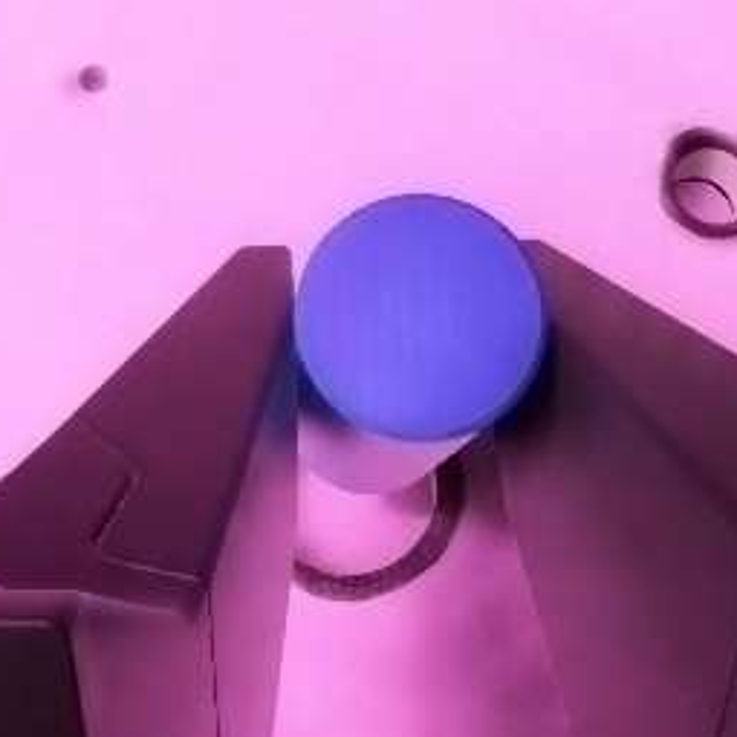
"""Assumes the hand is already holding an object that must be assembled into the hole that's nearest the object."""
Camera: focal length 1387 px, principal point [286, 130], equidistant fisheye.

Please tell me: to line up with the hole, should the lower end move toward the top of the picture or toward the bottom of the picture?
Down

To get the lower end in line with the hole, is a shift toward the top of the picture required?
No

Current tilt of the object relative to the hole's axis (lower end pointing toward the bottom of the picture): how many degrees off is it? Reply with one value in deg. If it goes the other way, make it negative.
-5

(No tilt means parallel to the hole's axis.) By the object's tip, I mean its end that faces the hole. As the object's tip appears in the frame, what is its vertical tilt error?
Tip tilted up

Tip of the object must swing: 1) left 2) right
2
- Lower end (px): [369, 413]
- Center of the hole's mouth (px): [348, 487]
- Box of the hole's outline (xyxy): [260, 402, 436, 574]
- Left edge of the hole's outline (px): [260, 488]
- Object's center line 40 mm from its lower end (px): [408, 340]
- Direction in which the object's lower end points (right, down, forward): [-0.01, 0.32, 0.95]

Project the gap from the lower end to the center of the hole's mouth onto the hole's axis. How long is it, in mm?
Unclear when looking along the axis: roughly 0 to 8 mm. A look from the side would settle it.
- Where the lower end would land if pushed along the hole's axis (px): [369, 417]
